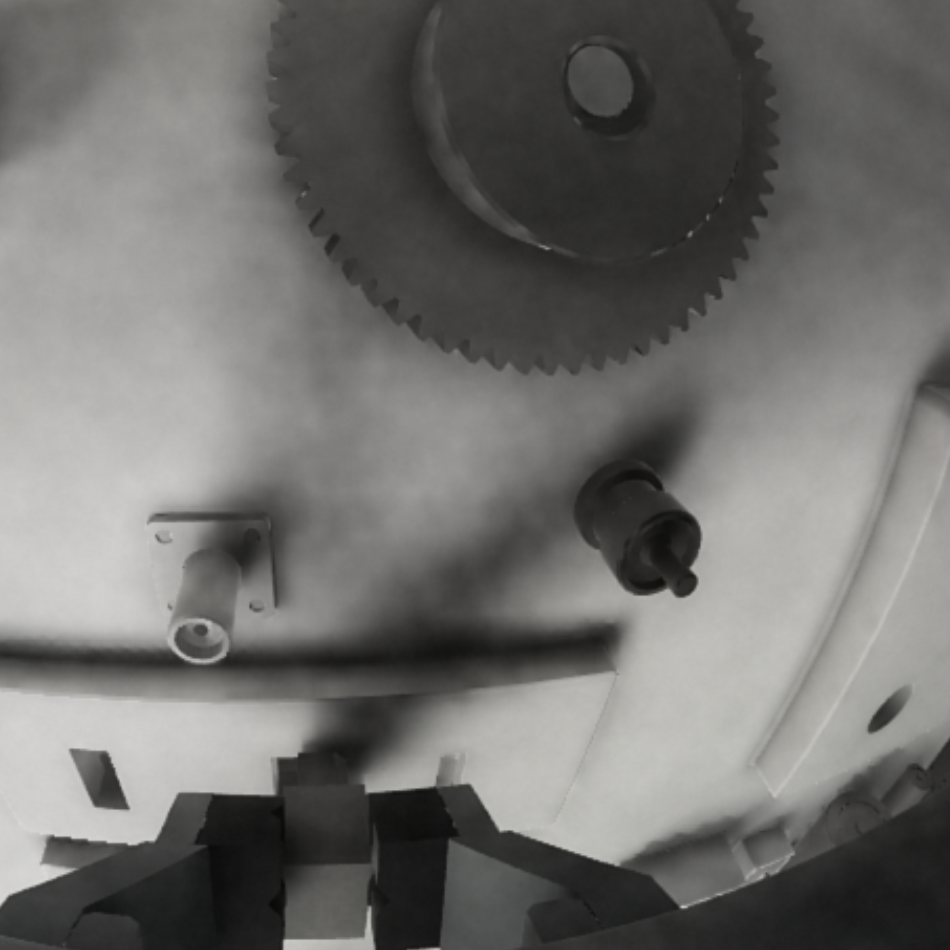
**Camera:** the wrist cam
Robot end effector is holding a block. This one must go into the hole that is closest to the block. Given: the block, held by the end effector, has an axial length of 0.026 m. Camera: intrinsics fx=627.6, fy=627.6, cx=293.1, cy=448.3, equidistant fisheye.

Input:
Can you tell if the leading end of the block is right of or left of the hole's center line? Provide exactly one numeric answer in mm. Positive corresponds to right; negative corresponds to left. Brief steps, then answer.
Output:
Leading end at [322, 785], hole at [301, 788]
Gap along the axis ≈ 2.3 mm
Pushed straight in, it lands at [321, 775]
Its miss has a component of 20.4 px right
Scale that way ≈ 5.64 px/mm
Offset = 20.4 / 5.64 = 3.6 mm
Final answer: 3.6

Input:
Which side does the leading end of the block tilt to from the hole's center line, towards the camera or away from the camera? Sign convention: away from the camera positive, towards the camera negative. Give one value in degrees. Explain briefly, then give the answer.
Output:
If it were straight, the block would be seen about 55° from end-on
It's seen about 46° from end-on
Its tail end leans 55 - 46 = 9° towards the camera, so its leading end points away from the camera
Final answer: 9

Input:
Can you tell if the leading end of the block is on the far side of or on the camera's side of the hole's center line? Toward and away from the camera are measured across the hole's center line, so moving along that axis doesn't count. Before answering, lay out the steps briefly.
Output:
Leading end at [322, 785], hole at [301, 788]
Gap along the axis ≈ 2.3 mm
Pushed straight in, it lands at [321, 775]
Its miss has a component of 12.2 px towards the camera
Scale that way ≈ 3.1 px/mm
Offset = 12.2 / 3.1 = 3.9 mm
Final answer: camera's side

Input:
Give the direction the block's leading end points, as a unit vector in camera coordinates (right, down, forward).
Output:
[0.01, -0.26, 0.97]

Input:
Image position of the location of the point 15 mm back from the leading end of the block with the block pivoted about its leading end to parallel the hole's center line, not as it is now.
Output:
[324, 858]
